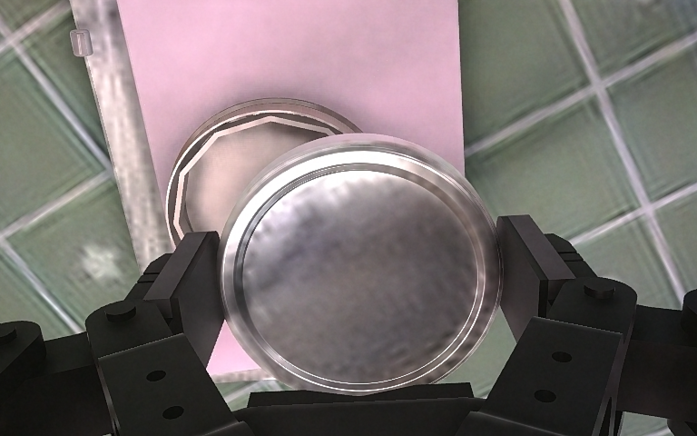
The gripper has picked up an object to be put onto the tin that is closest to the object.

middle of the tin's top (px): (279, 220)
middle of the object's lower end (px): (359, 268)
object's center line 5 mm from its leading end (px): (359, 276)
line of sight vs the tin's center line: 26 degrees

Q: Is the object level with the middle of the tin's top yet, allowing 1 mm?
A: no
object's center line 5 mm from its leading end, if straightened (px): (359, 278)
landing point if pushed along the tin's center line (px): (357, 220)

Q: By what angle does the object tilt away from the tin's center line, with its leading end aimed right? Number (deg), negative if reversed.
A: 1

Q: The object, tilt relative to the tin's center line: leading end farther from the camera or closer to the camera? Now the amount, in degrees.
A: farther, 5 degrees

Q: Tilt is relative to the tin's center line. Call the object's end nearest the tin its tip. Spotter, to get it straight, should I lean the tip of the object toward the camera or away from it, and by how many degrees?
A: Toward the camera, 5°

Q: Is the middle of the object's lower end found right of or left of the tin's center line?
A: right

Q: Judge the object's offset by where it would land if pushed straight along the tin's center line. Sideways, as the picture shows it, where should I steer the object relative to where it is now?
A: Further left

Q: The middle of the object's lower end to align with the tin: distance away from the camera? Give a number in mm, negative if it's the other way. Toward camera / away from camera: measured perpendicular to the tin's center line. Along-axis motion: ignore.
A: 3

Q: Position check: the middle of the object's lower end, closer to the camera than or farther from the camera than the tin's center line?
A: closer
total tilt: 5 degrees
